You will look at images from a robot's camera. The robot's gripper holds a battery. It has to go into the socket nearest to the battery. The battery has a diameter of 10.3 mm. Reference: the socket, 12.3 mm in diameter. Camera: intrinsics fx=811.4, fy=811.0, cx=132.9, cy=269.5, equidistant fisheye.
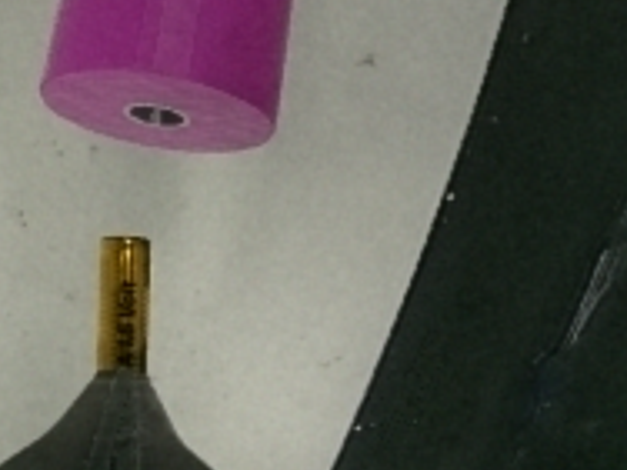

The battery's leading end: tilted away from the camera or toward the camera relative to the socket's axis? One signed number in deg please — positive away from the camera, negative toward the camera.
-4.0
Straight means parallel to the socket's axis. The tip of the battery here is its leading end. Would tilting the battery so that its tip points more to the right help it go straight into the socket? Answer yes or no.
yes
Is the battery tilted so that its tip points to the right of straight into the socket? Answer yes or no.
no
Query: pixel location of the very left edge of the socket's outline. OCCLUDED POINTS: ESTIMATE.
(128,111)
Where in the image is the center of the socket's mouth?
(156,116)
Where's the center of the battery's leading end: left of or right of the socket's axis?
Left
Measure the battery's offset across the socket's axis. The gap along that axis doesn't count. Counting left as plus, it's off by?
2 mm
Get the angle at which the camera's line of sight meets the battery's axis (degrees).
85.2°
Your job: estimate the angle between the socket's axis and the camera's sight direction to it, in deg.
72.3°
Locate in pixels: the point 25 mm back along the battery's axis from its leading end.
(121,363)
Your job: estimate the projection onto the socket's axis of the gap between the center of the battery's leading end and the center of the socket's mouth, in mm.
29 mm
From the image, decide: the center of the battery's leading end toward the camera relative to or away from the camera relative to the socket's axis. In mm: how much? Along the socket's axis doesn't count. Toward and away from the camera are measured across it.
Can't tell exactly from this view: somewhere between 12 mm toward and 2 mm toward. I'd look again from closer, or from another side.
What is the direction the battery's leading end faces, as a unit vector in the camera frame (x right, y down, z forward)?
[0.03, -1.00, 0.05]
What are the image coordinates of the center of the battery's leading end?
(125,237)
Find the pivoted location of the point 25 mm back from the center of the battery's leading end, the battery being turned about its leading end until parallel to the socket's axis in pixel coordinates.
(103,362)
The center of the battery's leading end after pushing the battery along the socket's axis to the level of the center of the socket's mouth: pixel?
(150,101)
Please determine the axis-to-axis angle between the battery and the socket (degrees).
9.1°
